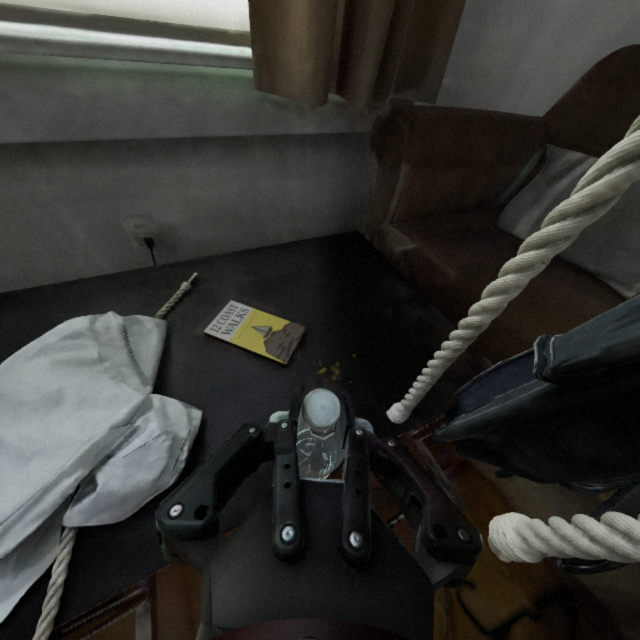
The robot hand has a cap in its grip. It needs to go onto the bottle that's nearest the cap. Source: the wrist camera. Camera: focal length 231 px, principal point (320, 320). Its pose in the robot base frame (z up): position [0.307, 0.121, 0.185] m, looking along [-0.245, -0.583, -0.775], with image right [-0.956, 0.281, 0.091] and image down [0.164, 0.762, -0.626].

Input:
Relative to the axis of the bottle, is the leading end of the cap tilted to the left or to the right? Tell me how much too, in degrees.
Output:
Right, 1°

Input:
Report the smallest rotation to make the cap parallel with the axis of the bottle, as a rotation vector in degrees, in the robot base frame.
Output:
[3, -3, 0]

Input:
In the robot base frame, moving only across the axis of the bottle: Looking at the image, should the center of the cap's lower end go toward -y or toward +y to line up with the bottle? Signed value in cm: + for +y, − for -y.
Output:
+0.64

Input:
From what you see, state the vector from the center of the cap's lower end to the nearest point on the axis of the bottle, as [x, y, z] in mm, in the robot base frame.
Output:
[-0.1, 6.4, 0.0]

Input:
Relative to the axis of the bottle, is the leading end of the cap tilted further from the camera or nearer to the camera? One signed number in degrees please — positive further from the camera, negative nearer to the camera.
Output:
+4

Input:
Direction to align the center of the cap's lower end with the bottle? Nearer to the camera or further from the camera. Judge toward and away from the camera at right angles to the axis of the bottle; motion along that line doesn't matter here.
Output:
Nearer

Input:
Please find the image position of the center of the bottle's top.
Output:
(322, 420)

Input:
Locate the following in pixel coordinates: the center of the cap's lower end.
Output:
(320, 411)

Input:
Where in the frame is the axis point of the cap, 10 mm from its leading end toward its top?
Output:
(321, 407)

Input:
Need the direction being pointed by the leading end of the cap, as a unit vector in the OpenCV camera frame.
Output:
[-0.06, 0.58, 0.81]

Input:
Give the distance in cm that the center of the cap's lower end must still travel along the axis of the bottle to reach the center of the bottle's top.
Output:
Hard to tell at this size: probably 0.00 to 1.00 cm. A closer look would help.

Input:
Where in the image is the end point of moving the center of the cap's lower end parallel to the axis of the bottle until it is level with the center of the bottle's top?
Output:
(320, 412)
